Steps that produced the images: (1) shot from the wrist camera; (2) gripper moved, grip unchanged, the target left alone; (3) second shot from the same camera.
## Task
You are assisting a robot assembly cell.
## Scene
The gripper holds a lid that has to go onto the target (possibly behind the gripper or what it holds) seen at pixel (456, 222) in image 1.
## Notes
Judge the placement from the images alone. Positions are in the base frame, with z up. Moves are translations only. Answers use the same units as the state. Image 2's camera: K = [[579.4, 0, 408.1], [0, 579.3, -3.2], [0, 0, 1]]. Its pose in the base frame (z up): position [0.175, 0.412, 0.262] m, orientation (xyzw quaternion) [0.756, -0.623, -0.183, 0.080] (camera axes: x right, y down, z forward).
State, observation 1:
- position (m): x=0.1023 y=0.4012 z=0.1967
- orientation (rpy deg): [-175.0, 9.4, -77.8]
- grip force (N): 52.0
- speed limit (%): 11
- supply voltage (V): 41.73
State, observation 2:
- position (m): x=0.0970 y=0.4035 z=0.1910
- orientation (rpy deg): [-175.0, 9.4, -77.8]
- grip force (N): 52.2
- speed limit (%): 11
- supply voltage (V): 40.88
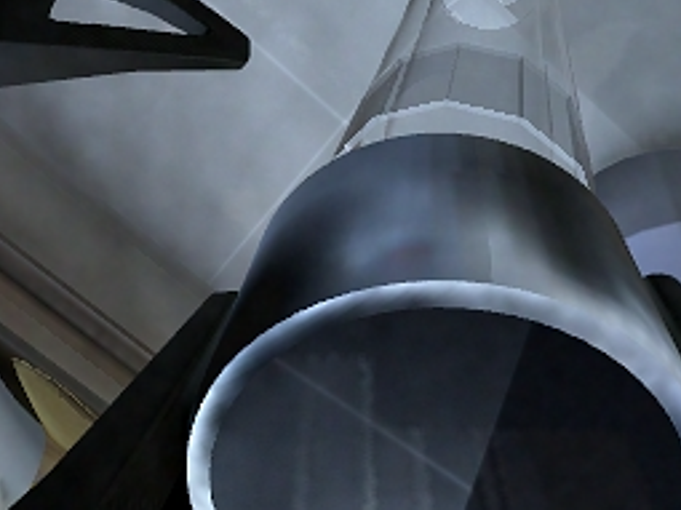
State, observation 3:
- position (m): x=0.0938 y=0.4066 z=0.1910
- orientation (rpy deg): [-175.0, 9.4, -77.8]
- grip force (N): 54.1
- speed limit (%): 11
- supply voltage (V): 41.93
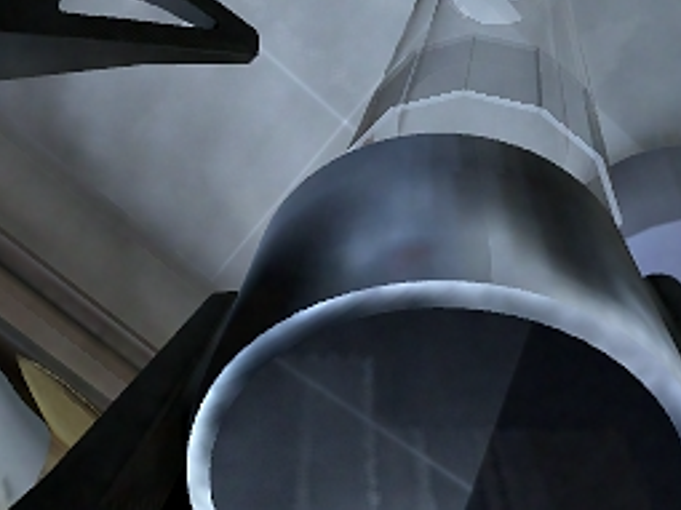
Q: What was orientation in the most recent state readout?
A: [-175.0, 9.4, -77.8]
